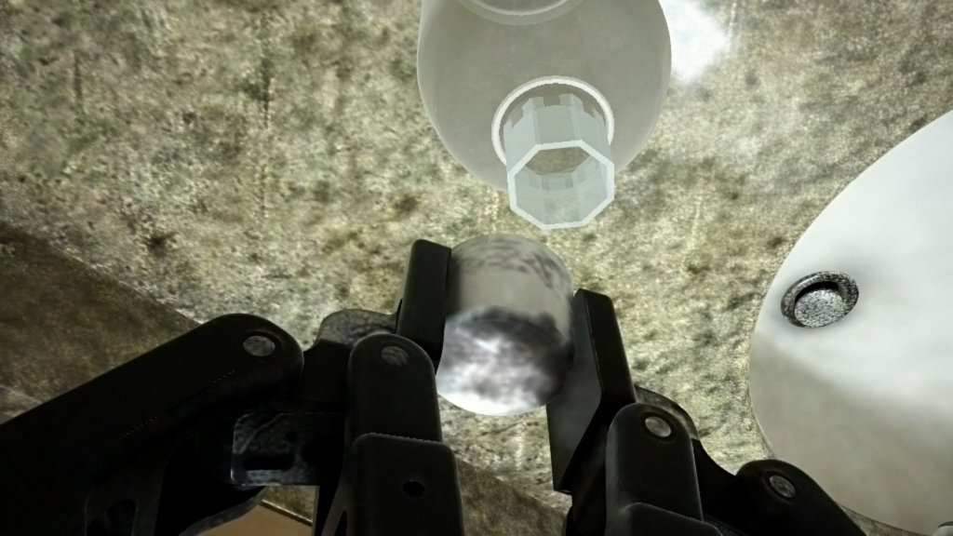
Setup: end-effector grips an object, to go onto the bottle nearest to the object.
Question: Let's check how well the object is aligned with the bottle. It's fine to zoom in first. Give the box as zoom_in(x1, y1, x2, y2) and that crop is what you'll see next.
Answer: zoom_in(320, 0, 720, 400)
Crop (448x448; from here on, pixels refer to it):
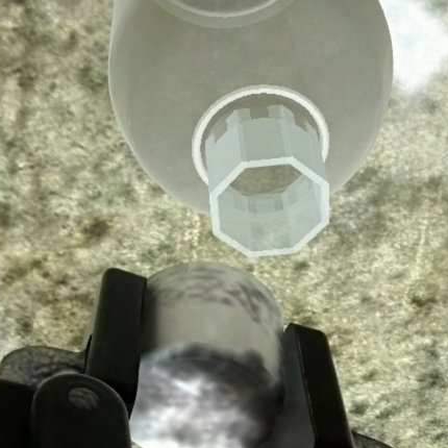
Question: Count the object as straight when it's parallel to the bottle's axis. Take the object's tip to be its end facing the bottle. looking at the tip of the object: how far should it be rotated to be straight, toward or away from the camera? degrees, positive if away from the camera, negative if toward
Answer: -3°
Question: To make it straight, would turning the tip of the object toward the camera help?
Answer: Yes
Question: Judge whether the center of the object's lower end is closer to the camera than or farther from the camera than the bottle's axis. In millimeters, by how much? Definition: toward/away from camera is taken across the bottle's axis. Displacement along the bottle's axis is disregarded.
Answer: 12.3 mm farther
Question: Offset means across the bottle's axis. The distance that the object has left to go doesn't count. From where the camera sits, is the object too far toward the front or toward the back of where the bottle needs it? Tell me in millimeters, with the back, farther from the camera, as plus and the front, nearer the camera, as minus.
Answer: +12.3 mm
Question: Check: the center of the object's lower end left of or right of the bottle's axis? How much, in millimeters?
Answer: 14.0 mm left
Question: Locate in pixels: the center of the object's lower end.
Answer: [203, 325]
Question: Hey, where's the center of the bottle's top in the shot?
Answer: [269, 209]
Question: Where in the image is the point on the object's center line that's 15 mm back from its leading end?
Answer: [199, 382]
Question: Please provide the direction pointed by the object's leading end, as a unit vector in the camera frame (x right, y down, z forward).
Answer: [0.07, -0.61, 0.79]
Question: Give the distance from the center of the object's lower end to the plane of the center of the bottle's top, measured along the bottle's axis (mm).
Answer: 16.4
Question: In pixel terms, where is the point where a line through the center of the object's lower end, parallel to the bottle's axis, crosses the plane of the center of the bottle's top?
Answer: [200, 269]
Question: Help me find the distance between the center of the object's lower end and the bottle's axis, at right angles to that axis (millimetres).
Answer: 18.7
